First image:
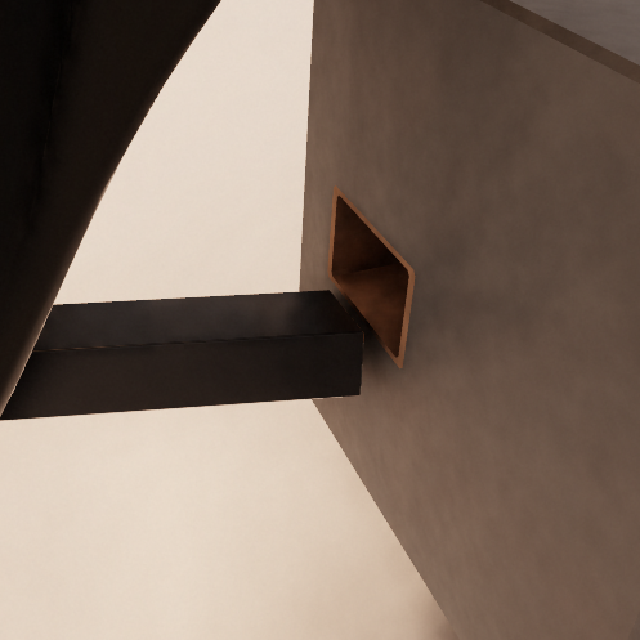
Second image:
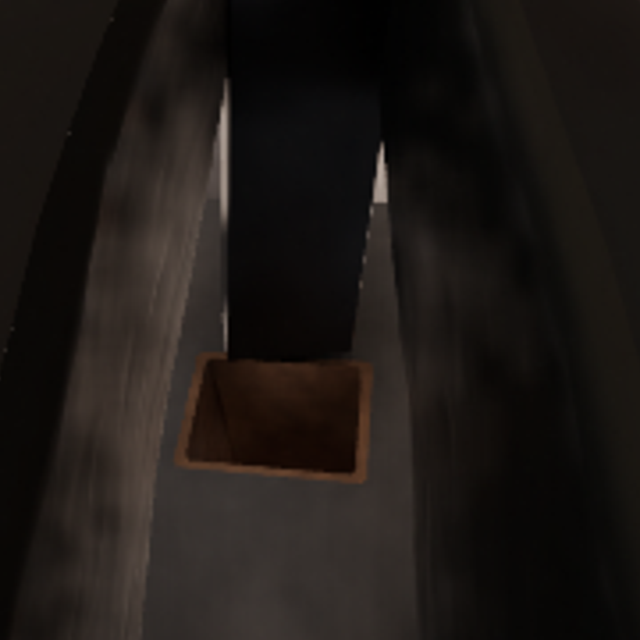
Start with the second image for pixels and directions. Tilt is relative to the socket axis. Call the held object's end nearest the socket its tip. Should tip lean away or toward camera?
toward

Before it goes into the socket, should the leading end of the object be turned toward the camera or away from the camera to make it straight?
toward

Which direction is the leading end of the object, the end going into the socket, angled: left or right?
left

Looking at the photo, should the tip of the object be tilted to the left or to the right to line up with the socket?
To the right.

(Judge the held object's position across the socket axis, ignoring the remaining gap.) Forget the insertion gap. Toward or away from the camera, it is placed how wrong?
Too far away from the camera

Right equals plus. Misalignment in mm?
3 mm

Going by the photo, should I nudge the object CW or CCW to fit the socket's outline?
Nudge it 15° CW.

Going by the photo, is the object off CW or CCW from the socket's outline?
It's off 15° CCW.
